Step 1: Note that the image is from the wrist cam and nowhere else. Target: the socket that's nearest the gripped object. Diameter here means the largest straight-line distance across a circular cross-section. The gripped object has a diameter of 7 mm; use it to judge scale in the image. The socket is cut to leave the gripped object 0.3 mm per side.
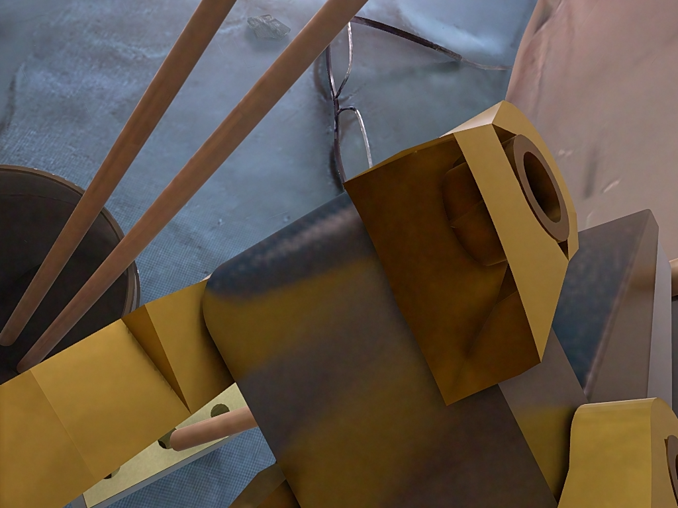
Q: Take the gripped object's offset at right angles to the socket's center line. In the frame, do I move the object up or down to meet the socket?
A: up

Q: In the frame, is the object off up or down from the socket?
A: down

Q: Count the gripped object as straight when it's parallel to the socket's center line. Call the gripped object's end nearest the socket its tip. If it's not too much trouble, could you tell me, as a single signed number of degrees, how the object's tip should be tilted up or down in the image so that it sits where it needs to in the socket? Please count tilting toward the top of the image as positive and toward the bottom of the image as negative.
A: +4°

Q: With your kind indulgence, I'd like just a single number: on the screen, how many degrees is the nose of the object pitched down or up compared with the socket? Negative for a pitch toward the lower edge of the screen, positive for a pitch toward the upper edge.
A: -4°

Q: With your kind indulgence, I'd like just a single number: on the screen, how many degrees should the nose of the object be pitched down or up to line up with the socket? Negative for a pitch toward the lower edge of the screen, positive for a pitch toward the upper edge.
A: +4°

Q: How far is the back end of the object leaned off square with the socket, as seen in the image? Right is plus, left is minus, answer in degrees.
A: 25°

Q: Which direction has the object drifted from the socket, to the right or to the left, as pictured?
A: It has drifted to the right.
